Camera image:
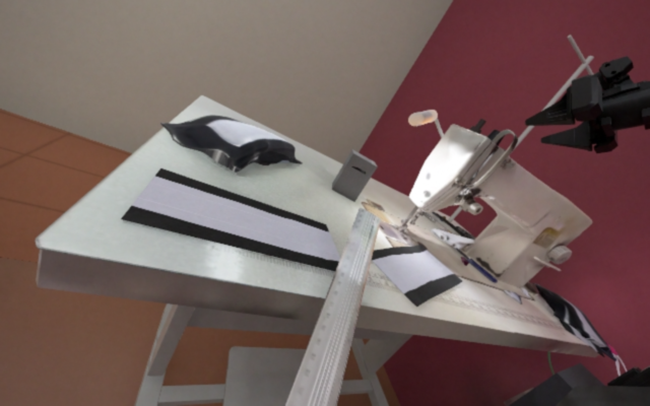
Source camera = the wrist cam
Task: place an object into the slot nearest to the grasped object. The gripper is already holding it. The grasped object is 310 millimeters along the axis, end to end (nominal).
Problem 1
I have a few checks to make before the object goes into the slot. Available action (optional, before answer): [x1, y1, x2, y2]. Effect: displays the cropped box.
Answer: [300, 130, 450, 280]
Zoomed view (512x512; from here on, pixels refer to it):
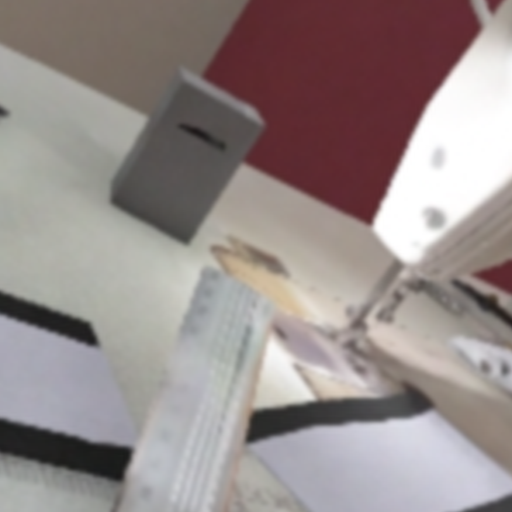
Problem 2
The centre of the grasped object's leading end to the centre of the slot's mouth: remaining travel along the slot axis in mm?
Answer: Hard to tell when looking along the axis: roughly 196 to 246 mm. A side view would settle it.
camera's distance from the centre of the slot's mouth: 49.2 cm
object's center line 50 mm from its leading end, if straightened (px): (261, 352)
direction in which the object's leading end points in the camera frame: [0.32, -0.55, 0.77]
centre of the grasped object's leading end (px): (241, 283)
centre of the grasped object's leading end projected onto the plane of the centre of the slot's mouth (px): (199, 140)
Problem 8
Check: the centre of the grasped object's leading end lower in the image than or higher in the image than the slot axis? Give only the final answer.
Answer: lower
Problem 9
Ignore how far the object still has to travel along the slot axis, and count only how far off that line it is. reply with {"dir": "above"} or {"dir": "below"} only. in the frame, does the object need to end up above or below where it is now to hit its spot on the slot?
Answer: {"dir": "above"}
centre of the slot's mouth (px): (201, 135)
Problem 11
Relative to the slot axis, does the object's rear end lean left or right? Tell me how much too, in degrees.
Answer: left, 15.7 degrees
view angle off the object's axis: 37.6 degrees
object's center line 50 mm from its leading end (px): (212, 379)
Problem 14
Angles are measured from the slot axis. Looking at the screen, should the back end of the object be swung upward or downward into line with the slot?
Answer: upward
